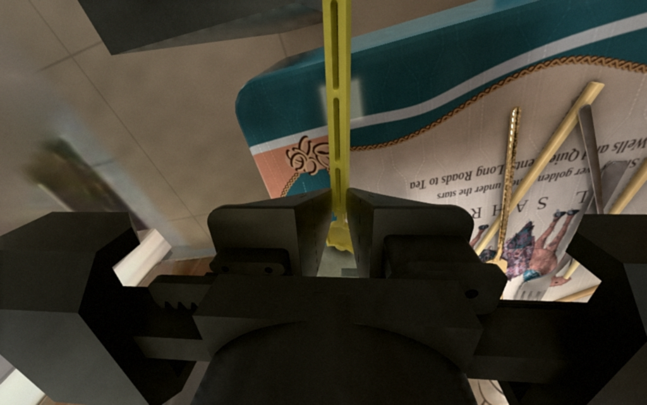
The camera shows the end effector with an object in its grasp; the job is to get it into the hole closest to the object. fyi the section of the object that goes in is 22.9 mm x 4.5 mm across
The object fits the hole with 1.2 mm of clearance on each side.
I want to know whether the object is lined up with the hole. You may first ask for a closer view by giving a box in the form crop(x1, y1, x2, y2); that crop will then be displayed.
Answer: crop(280, 130, 480, 330)
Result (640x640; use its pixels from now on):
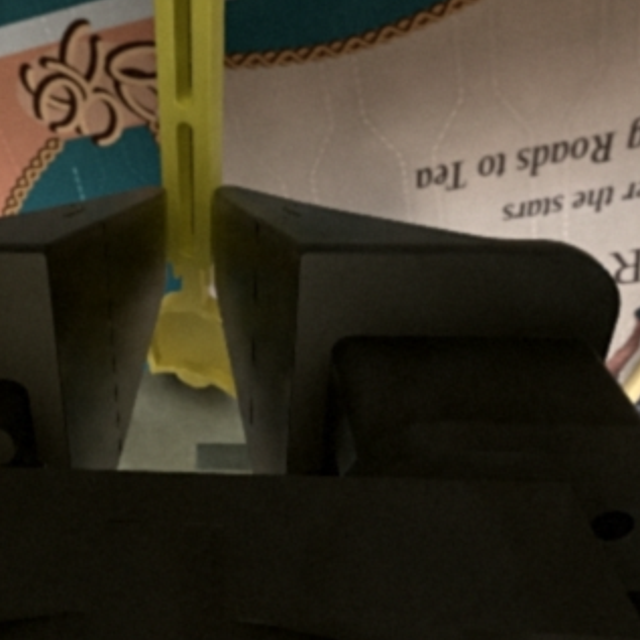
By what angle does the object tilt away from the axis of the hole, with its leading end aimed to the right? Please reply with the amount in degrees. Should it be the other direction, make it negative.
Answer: -4
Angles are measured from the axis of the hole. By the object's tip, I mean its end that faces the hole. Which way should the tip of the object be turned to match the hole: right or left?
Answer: Right
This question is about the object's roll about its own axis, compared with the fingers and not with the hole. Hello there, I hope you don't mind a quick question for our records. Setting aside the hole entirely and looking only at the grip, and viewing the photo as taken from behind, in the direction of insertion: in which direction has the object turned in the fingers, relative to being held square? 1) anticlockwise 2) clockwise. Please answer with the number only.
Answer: 2
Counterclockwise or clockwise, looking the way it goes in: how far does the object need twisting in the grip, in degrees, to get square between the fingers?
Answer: counterclockwise, 20 degrees
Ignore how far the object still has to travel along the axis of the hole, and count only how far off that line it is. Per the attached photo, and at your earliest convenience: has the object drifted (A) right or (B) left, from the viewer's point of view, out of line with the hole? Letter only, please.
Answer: B
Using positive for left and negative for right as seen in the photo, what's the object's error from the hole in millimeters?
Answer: +11.1 mm
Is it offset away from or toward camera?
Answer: Away
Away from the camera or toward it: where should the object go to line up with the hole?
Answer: Toward it
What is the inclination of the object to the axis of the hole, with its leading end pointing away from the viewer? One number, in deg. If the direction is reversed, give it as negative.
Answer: 1
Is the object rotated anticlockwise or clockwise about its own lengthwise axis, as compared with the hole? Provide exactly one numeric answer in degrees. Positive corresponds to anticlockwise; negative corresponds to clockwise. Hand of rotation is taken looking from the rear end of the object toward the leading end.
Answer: -18
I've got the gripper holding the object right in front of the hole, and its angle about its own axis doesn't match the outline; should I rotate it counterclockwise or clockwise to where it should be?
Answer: Rotate it 18° counterclockwise.
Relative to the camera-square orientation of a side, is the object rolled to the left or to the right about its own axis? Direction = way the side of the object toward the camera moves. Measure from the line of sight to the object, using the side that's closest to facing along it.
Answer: Left
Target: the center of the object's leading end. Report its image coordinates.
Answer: (196, 379)
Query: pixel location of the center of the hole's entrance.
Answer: (255, 457)
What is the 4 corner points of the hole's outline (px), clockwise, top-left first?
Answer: (196, 443), (316, 444), (319, 472), (194, 470)
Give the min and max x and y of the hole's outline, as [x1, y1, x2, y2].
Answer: [194, 443, 319, 472]
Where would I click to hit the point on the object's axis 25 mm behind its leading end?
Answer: (195, 294)
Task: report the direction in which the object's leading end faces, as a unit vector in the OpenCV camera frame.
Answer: [0.06, 0.80, 0.60]
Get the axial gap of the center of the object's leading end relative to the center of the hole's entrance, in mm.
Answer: 8.3
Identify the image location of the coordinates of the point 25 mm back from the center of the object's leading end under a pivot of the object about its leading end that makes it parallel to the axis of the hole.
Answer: (186, 293)
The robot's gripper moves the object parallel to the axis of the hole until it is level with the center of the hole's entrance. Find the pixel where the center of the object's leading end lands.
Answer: (199, 404)
